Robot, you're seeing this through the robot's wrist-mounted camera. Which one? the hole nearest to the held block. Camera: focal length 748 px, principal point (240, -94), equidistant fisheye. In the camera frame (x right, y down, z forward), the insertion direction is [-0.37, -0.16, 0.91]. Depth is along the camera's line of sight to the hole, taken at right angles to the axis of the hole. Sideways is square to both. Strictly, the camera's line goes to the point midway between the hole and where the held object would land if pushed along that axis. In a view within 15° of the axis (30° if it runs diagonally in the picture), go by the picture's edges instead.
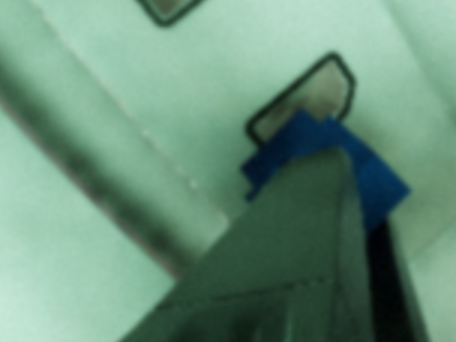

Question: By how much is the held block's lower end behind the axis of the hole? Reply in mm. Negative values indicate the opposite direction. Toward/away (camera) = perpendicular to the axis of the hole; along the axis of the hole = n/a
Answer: 2

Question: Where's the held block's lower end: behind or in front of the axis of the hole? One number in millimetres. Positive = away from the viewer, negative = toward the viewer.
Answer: 2

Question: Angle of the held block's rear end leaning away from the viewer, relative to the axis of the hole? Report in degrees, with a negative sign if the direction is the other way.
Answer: 0
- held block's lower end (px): (282, 149)
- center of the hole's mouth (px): (306, 111)
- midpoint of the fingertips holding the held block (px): (331, 182)
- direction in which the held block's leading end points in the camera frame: [-0.36, -0.16, 0.92]

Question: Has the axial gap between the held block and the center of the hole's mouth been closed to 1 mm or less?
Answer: yes
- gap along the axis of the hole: 0 mm
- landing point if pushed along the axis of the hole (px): (281, 148)
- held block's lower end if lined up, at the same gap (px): (307, 112)
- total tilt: 1°
